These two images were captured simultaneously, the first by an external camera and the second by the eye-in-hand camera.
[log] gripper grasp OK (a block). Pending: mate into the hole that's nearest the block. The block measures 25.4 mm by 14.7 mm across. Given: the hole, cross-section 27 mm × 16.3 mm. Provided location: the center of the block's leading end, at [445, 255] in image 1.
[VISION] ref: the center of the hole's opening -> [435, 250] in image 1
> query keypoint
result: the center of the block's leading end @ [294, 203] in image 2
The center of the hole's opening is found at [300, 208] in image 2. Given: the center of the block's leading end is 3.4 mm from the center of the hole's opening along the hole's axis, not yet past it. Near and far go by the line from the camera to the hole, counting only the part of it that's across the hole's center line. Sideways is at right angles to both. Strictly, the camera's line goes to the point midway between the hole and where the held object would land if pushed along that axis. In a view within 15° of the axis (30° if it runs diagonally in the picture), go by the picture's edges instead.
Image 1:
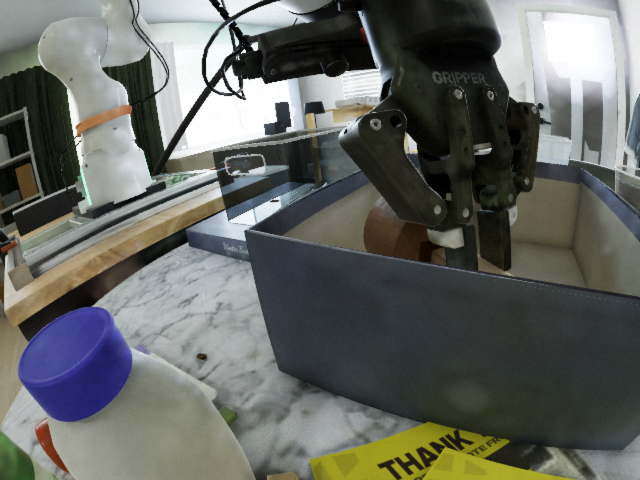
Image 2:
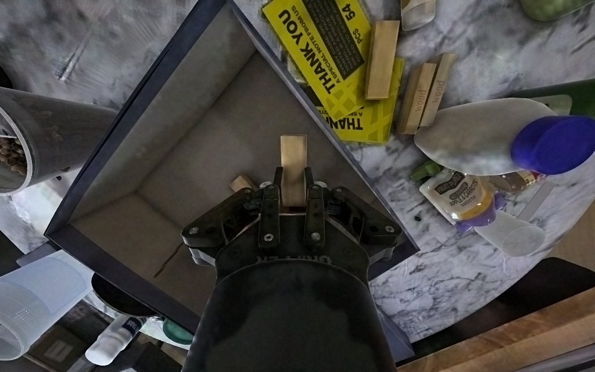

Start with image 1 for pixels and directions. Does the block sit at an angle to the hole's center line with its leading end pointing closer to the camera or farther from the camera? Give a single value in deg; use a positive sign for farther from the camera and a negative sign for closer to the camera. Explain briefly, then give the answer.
If it were straight, the block would be seen about 48° from end-on
It's seen about 49° from end-on
Its back end leans 49 - 48 = 1° farther from the camera, so its leading end points closer to the camera
Answer: -1
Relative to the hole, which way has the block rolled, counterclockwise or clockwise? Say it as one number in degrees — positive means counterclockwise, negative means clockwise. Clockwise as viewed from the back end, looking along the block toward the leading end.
3
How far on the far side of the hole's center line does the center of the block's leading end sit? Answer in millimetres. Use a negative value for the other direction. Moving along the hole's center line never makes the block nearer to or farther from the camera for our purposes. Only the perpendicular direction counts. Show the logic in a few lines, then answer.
Image 1: leading end at [445, 255], hole at [435, 250]
Image 2: leading end at [294, 203], hole at [300, 208]
Let g be the gap along the axis, d the offset away from image 1's camera, and s the offset downward in image 1
s ≈ -0.5 mm
In image 1 it looks 8.0 mm out along the axis: 0.72 g + 0.7 d = 8.0
In image 2 it looks -6.3 mm across the axis (right is positive): -0.75 d + 0.66 s = -6.3
Solving: g = 3.4 mm, d = 8.0 mm
Answer: 8.0
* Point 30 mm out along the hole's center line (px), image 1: [463, 269]
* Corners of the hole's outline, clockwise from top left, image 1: [420, 242], [451, 236], [448, 257], [418, 264]
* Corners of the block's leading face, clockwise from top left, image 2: [284, 201], [306, 201], [305, 207], [282, 206]
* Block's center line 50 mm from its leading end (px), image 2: [294, 161]
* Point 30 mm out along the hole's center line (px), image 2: [300, 183]
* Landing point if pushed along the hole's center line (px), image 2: [294, 206]
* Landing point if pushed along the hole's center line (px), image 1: [442, 253]
